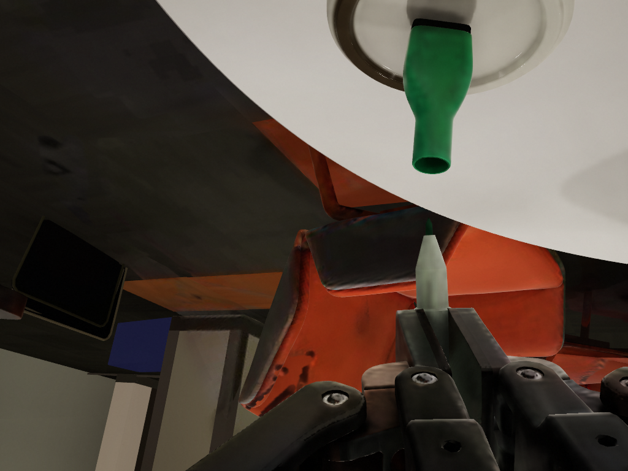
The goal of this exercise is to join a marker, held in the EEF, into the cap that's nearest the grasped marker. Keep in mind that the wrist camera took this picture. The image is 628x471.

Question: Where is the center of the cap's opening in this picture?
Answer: [431, 165]
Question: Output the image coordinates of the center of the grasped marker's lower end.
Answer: [428, 216]
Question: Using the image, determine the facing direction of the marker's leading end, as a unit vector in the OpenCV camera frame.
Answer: [-0.05, -1.00, 0.00]
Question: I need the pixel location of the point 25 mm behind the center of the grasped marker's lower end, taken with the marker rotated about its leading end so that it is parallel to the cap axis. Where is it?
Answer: [422, 305]
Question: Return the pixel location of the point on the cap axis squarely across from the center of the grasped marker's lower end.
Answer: [427, 217]
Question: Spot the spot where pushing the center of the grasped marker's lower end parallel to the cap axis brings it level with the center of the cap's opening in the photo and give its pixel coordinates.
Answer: [431, 164]
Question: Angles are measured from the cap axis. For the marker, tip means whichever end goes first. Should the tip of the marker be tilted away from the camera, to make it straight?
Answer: Yes
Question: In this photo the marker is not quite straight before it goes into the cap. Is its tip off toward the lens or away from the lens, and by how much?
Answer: Toward the lens, 23°
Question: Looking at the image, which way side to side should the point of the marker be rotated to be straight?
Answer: Right
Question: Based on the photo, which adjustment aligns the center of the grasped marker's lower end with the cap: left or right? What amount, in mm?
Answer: 0 mm
